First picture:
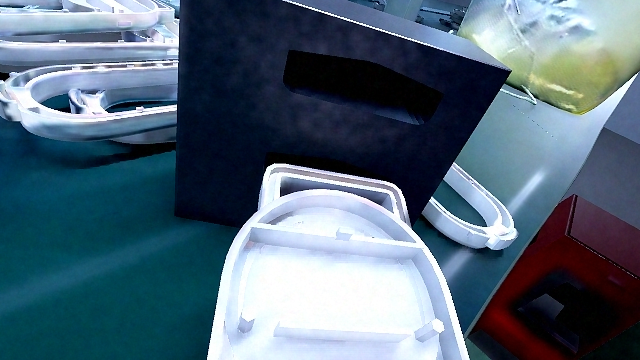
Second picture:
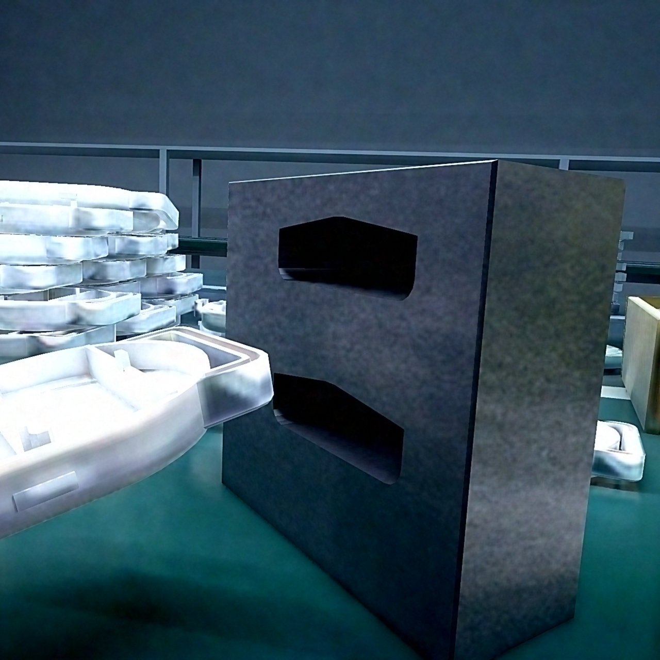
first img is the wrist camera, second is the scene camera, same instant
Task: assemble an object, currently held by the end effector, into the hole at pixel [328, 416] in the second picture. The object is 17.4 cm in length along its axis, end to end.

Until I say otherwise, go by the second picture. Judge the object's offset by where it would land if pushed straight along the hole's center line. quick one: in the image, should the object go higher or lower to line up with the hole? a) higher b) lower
b
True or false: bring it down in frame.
True
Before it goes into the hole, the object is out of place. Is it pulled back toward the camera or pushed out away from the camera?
Pushed out
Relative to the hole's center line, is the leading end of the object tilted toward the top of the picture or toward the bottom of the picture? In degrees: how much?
up, 12.4°
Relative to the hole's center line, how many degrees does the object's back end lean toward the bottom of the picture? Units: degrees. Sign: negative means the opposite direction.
12.4
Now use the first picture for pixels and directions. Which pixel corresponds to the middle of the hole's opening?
(330, 176)
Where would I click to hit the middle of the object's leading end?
(331, 182)
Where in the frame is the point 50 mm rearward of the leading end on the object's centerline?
(342, 334)
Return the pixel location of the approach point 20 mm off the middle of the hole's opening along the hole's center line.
(333, 206)
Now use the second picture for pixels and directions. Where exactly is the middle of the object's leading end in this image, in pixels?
(226, 358)
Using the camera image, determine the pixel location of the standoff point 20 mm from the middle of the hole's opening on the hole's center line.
(261, 426)
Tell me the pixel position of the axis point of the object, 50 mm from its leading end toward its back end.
(8, 428)
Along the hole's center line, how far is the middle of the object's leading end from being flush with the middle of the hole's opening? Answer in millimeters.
27.0 mm
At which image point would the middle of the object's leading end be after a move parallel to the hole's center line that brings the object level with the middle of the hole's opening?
(318, 350)
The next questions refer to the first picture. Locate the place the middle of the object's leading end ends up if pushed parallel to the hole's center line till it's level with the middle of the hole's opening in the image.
(328, 142)
